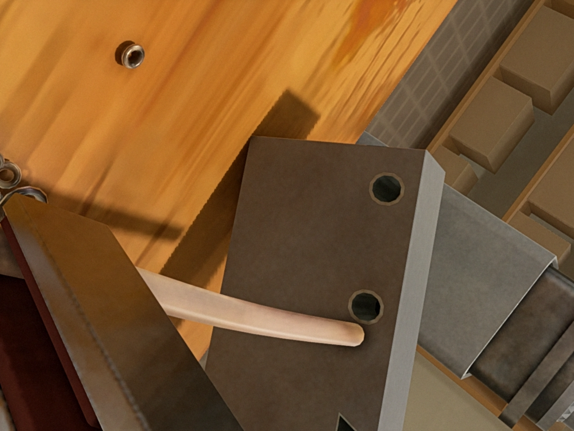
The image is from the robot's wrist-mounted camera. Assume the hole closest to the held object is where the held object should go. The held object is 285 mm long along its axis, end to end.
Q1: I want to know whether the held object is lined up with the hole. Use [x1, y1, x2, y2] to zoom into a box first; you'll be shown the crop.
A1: [300, 280, 450, 430]
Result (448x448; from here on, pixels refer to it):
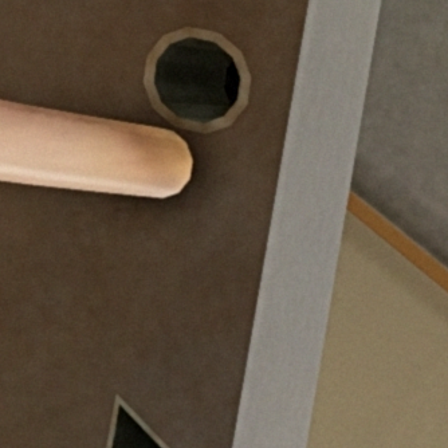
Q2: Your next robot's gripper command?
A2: Swing the held object's rear end 3° toward the bottom of the picture and 5° to the near side, pivoting on its leading end. Move the held object 10.7 mm toward the top of the picture and 3.4 mm to the near side. Then push it straight in.
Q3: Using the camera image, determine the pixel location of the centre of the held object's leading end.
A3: (161, 162)
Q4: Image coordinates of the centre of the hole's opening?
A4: (196, 79)
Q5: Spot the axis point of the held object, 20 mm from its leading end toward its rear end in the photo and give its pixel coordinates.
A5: (92, 153)
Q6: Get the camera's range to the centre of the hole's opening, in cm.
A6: 24.2 cm
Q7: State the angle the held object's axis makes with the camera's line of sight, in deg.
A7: 24°
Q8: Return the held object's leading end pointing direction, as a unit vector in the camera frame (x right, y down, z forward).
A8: [0.50, 0.22, 0.84]
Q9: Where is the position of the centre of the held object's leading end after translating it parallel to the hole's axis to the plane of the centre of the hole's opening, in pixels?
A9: (170, 162)
